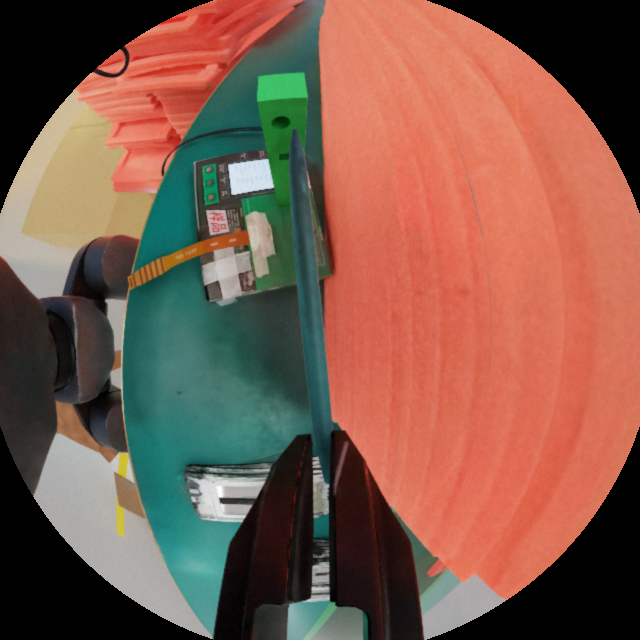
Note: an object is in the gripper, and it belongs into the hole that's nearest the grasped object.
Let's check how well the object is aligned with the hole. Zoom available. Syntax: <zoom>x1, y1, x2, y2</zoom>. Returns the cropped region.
<zoom>240, 80, 350, 190</zoom>
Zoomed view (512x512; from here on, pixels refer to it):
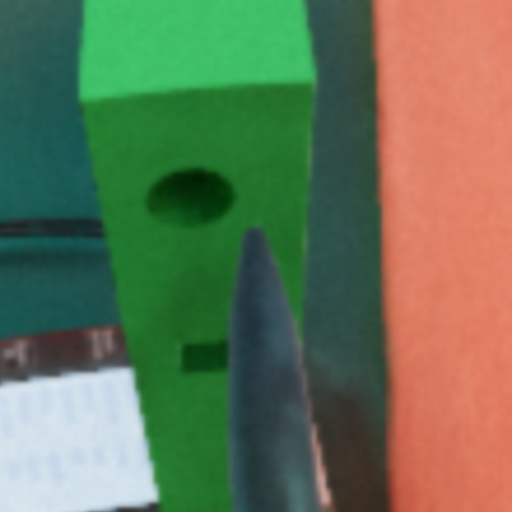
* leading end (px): (254, 232)
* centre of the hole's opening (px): (190, 198)
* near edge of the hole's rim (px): (187, 169)
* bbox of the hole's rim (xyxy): [145, 168, 236, 227]
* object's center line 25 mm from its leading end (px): (270, 431)
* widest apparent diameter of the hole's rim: 91 px
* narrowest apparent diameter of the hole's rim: 57 px
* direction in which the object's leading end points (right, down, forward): [-0.10, -0.99, 0.03]
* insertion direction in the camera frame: [-0.10, -0.99, -0.05]
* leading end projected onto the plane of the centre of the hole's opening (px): (250, 188)

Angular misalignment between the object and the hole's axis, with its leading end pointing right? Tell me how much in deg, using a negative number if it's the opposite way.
+1

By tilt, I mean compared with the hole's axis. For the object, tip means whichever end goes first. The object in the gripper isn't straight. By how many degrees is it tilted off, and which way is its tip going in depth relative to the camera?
5°, tip away from the camera

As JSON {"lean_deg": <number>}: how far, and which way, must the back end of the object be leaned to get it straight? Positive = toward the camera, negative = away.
{"lean_deg": -5}

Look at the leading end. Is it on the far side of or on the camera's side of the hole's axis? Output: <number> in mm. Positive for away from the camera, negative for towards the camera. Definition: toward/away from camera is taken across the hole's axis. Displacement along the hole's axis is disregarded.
-0.8
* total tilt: 5°
